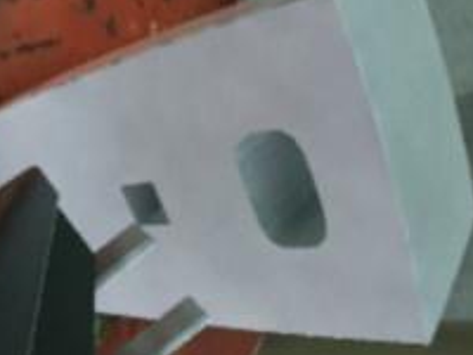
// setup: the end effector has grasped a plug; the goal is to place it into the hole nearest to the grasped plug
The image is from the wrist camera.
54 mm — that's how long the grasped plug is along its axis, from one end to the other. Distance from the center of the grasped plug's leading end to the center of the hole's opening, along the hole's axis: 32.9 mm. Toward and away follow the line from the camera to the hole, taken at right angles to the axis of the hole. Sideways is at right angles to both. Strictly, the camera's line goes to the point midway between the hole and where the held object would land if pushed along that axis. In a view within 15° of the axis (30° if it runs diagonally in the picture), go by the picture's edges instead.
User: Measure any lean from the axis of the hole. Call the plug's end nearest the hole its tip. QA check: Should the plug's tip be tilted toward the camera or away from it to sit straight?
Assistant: The tip should be tilted 32° away from the camera.

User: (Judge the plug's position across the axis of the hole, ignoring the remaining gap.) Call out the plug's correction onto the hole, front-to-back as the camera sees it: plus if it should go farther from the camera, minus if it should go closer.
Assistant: +6.9 mm

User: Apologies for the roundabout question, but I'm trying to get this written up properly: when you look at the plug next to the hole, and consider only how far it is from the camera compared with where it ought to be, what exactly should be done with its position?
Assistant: Move it farther from the camera

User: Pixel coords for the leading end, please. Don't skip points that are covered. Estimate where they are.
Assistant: (174, 270)

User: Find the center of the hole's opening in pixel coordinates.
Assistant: (280, 192)

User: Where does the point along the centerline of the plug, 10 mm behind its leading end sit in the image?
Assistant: (110, 320)

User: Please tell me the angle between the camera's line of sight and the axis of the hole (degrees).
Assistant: 40°

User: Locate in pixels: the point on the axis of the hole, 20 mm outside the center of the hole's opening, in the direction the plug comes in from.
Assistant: (220, 256)

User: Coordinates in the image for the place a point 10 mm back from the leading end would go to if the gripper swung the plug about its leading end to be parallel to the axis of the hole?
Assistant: (123, 319)

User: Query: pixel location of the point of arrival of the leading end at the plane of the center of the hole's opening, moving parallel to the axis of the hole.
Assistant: (290, 156)

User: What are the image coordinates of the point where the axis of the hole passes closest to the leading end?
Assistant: (169, 308)
